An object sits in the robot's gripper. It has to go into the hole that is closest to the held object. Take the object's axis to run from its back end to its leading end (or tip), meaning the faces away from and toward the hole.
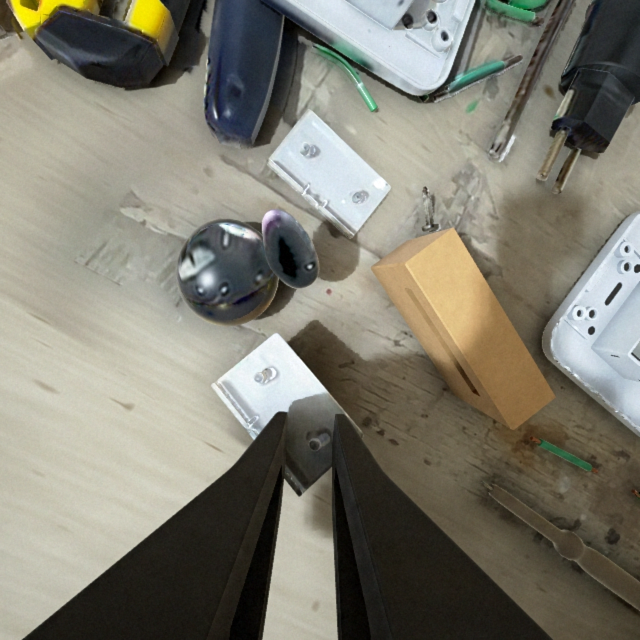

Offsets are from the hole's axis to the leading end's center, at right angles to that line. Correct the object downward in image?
Yes
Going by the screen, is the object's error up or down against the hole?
The error is up on the screen.
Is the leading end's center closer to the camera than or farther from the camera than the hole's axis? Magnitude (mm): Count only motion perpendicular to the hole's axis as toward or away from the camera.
10.3 mm closer
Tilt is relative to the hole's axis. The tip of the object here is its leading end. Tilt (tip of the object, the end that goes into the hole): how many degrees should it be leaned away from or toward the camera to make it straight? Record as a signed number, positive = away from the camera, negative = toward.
-6°
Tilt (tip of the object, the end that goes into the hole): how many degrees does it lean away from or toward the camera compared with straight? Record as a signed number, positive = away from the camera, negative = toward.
6°
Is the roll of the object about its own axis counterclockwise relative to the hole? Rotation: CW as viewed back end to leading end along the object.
Yes
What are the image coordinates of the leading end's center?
(320, 382)
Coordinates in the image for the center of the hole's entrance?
(443, 343)
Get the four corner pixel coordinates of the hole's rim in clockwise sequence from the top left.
(404, 288), (410, 288), (481, 397), (472, 392)
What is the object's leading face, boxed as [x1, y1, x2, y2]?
[278, 332, 364, 434]
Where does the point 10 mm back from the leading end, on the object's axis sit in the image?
(296, 403)
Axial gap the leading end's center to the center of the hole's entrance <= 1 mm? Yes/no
No
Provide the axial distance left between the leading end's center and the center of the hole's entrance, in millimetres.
42.2
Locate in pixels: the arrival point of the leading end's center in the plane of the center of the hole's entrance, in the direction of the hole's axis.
(423, 305)
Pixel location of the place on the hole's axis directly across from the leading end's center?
(346, 416)
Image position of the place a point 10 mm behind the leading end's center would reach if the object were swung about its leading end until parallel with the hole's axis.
(294, 401)
